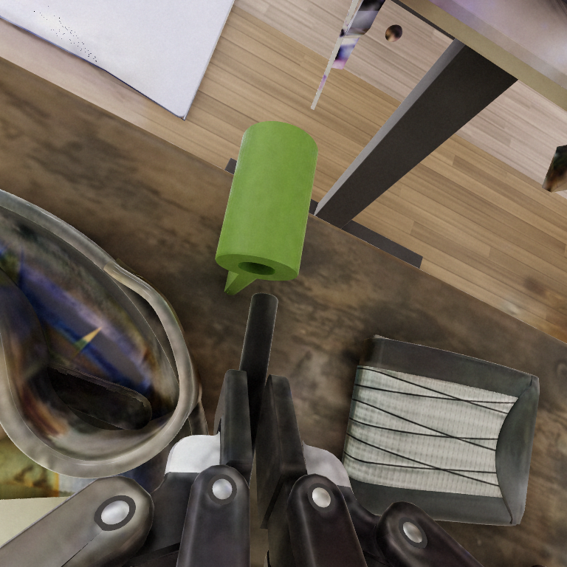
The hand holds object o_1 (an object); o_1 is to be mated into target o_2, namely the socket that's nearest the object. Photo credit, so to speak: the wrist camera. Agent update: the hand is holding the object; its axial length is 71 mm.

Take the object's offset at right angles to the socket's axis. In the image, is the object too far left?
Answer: No

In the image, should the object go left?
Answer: Yes

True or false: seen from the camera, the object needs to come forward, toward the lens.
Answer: True

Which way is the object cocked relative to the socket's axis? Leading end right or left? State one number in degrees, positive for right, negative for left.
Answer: -1

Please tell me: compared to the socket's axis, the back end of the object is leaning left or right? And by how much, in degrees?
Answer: 1° right

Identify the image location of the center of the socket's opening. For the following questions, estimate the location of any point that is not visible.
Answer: (256,268)

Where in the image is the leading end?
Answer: (265,295)

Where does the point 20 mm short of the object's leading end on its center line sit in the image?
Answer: (256,348)

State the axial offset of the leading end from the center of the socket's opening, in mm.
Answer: 8.8

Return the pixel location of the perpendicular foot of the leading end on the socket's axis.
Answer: (252,291)

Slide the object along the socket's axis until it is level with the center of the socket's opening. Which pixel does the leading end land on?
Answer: (269,272)
